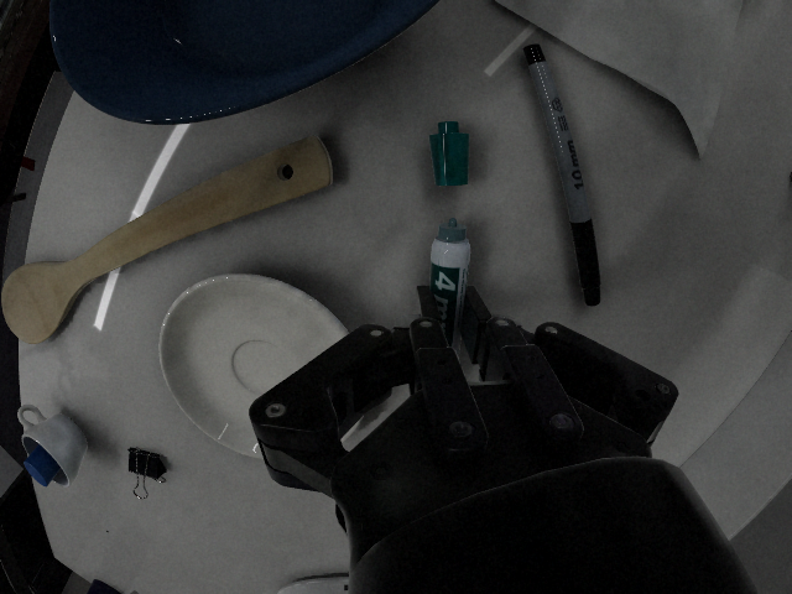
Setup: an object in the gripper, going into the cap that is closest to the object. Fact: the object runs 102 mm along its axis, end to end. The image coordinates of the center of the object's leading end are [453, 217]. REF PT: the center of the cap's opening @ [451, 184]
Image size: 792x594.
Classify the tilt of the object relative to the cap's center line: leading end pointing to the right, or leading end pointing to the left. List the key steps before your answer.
Leading end at [453, 217]
50 mm back along its center line: [445, 320]
If it were straight, that would be at [455, 322]
The difference has a component of 10.5 px to the left
At about 2.07 px/mm, that's 10.5 / 2.07 = 5.1 mm
Its back end leans asin(5.1 / 50) = 6° that way, so its leading end points to the right
Answer: Right
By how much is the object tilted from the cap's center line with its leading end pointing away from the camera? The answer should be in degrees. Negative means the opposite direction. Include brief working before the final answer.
Leading end at [453, 217]
50 mm back along its center line: [445, 320]
If it were straight, that would be at [455, 322]
The difference has a component of 1.7 px further from the camera
At about 0.91 px/mm, that's 1.7 / 0.91 = 1.9 mm
Its back end leans asin(1.9 / 50) = 2° that way, so its leading end points nearer to the camera
Answer: -2
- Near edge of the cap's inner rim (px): [451, 185]
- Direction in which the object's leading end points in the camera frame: [0.02, -0.91, -0.42]
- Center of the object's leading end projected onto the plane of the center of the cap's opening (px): [451, 185]
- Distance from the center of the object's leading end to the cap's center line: 7.0 mm
